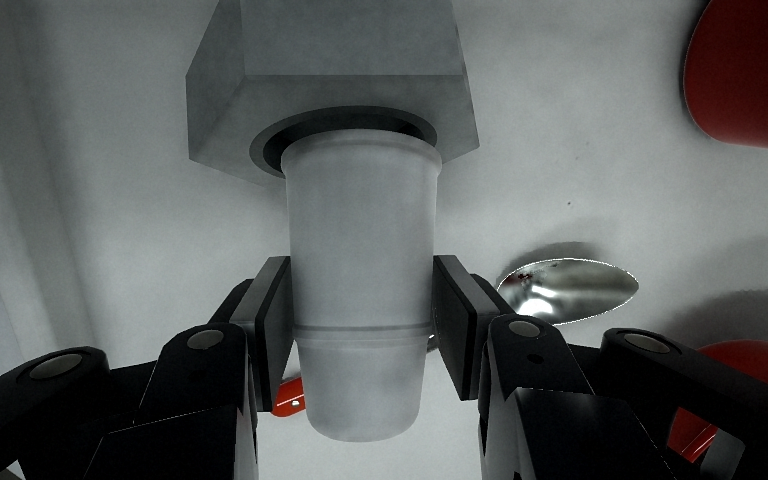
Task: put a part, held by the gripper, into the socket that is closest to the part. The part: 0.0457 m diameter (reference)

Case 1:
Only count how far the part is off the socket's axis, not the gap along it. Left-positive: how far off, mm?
-4.3 mm
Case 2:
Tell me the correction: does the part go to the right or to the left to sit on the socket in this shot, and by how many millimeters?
To the left, 4.3 millimeters
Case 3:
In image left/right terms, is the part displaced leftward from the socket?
No
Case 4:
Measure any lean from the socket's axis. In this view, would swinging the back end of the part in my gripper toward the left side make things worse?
Yes
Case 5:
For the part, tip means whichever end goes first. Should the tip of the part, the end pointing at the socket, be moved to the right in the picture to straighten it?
No
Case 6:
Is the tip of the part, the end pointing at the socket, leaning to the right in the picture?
Yes
